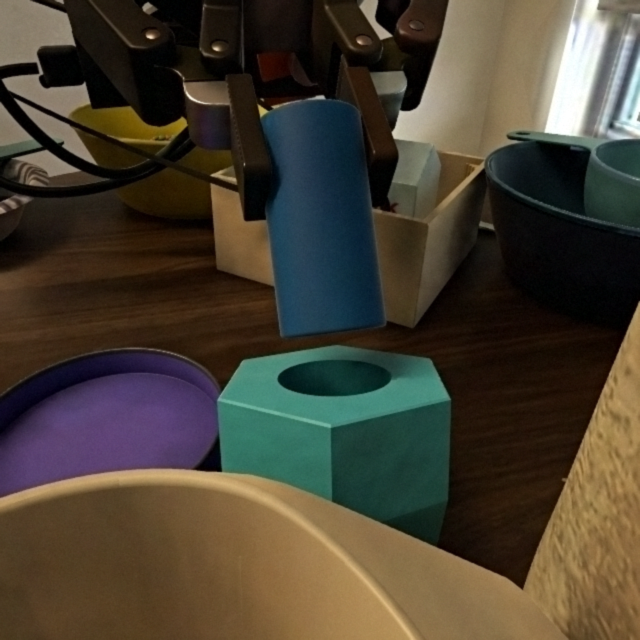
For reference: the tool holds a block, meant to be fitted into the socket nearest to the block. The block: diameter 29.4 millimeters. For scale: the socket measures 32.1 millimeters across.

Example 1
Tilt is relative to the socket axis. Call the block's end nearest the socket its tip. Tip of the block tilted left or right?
Right
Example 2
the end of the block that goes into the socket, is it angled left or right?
right
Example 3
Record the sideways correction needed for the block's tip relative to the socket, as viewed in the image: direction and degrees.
Left, 6°
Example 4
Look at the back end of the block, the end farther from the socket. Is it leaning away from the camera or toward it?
Away
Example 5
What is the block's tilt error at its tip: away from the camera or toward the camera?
The tip is off by 13° toward the camera.
